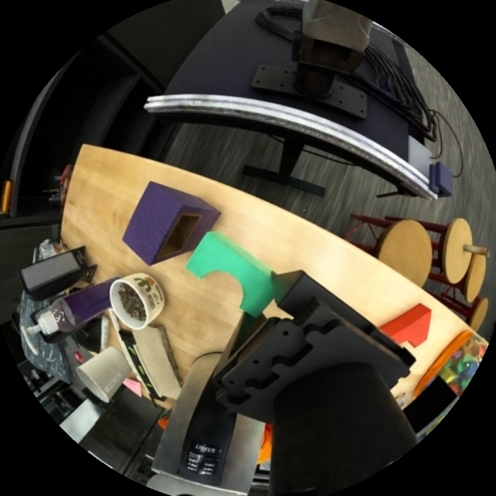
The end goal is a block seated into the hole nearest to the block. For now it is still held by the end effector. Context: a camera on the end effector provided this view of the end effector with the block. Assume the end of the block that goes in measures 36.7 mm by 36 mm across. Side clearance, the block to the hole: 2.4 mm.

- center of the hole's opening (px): (180, 235)
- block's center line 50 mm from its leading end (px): (247, 280)

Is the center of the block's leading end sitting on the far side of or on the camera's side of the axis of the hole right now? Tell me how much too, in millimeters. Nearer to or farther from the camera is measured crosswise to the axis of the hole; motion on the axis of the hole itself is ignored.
Can't tell exactly from this view: probably between 5.0 mm to the camera's side and 6.0 mm to the far side. A closer look or another angle would help.
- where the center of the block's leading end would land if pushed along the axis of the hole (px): (184, 232)
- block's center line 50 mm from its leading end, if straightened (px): (247, 280)
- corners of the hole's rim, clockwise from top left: (181, 215), (200, 216), (180, 249), (158, 256)

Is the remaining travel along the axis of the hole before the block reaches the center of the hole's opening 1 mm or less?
no

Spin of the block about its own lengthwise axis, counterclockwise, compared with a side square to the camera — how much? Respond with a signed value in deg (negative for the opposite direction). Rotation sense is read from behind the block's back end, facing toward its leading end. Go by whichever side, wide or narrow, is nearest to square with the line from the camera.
17.1
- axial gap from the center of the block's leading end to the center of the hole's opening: 23.2 mm
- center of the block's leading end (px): (202, 247)
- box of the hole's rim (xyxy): [158, 215, 200, 256]
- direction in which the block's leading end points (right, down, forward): [-0.81, -0.59, 0.02]
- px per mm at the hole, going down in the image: 1.1
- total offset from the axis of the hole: 4.7 mm
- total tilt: 0.5 degrees
